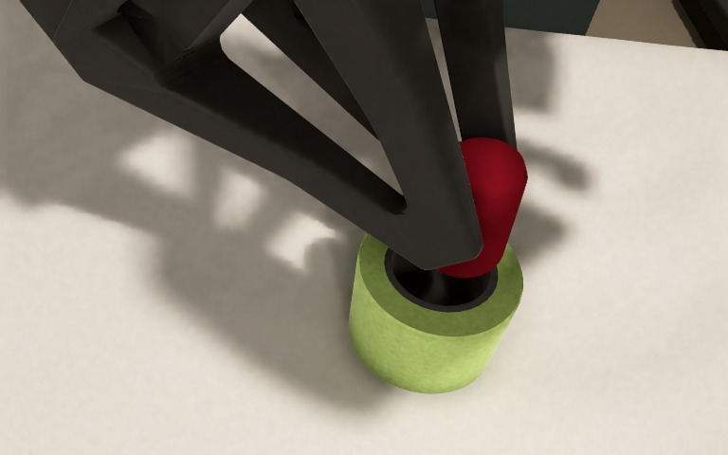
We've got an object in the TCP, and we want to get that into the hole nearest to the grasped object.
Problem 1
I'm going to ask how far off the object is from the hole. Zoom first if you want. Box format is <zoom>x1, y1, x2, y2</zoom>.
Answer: <zoom>310, 120, 540, 350</zoom>
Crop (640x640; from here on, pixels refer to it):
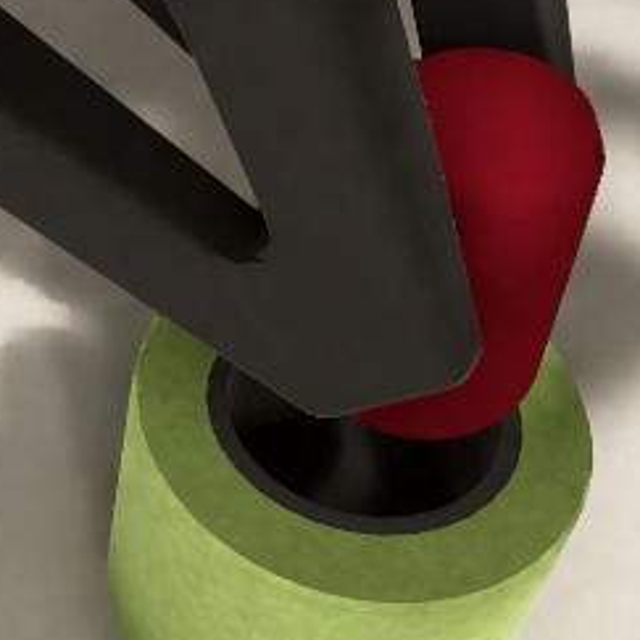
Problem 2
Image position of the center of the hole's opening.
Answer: [364, 403]
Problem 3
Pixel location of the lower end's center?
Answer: [416, 350]
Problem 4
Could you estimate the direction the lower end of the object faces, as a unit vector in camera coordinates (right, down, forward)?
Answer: [-0.05, 0.65, 0.76]
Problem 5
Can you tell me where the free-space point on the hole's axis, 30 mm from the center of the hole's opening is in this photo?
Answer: [456, 112]
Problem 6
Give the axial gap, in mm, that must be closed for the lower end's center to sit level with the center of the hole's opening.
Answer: 5.4 mm
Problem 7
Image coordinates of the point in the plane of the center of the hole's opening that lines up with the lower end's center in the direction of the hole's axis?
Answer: [401, 394]
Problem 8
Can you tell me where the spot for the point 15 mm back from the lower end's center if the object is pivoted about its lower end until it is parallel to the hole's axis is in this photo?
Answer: [464, 210]
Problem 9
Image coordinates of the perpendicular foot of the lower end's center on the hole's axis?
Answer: [378, 359]
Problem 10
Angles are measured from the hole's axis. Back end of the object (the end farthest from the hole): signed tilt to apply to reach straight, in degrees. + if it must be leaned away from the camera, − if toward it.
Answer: 2°
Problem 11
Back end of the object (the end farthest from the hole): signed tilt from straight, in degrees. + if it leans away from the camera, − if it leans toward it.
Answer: -2°
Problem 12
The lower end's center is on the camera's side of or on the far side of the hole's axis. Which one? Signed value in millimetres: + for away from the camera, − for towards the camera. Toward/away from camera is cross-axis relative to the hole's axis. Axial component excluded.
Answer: +2.1
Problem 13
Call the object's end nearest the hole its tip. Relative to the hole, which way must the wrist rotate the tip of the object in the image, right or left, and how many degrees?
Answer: Left, 2 degrees
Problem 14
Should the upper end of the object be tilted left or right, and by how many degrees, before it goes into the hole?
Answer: Right, 2 degrees
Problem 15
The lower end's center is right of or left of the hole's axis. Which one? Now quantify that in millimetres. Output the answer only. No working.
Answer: 2.5 mm right
